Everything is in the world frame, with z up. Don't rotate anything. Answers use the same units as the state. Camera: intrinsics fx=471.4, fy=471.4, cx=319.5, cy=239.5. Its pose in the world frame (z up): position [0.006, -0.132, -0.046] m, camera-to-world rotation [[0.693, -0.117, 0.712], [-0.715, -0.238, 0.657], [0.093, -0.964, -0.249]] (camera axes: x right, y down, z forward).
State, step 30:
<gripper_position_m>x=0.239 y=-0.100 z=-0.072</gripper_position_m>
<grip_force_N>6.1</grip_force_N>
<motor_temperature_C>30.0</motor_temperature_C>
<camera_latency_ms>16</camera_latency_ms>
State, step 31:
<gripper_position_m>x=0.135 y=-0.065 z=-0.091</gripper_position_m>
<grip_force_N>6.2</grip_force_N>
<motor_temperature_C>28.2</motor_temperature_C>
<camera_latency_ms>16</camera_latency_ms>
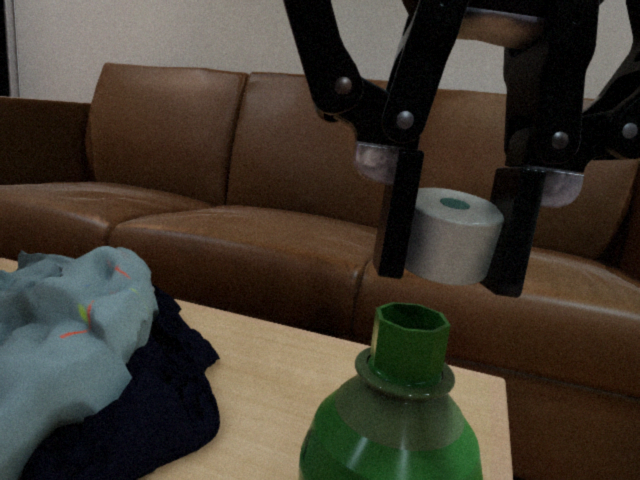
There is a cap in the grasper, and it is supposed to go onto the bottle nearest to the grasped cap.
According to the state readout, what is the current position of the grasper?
x=0.135 y=-0.065 z=-0.091

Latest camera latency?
16 ms

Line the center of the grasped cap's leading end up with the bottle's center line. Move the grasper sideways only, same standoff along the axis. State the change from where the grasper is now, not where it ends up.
x=-0.006 y=0.004 z=0.000

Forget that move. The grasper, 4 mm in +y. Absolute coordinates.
x=0.135 y=-0.061 z=-0.091
